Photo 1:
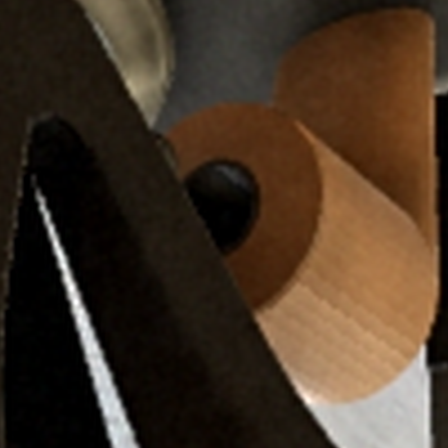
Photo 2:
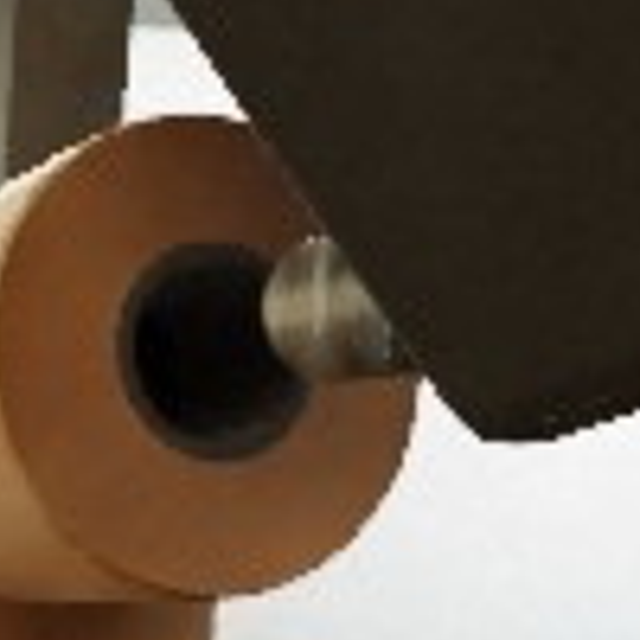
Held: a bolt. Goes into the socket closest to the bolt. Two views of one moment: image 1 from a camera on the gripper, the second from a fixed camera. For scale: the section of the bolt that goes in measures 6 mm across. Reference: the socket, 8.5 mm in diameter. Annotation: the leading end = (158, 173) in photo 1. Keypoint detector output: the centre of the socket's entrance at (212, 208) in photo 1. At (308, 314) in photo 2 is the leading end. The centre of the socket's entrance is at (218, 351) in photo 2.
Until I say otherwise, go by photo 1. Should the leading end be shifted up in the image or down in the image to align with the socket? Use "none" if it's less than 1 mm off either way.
none

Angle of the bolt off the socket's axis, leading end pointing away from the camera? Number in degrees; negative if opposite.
-7
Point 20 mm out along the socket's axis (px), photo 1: (79, 113)
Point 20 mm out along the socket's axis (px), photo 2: (461, 287)
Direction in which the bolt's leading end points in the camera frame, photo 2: [-0.73, 0.05, 0.68]
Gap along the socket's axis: 0.9 cm
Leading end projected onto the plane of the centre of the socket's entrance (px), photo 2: (213, 340)
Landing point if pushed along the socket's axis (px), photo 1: (214, 213)

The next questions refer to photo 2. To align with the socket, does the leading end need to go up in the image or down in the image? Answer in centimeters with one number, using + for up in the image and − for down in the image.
-0.1
